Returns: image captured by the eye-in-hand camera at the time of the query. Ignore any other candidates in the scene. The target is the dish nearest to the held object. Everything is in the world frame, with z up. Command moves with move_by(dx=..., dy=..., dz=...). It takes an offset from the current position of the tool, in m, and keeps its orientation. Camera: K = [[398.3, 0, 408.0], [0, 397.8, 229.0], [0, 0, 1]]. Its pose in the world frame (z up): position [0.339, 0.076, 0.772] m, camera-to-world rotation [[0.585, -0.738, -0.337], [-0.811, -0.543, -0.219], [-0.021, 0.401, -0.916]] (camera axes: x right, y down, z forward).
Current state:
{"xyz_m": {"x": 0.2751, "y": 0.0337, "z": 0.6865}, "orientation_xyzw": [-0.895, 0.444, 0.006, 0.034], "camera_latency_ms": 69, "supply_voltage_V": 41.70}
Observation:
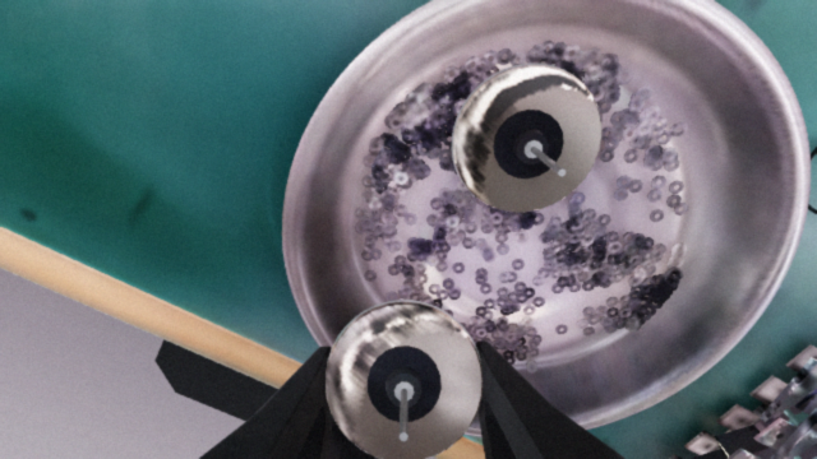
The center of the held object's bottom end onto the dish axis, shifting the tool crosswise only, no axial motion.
move_by(dx=0.0403, dy=-0.0128, dz=0.0000)
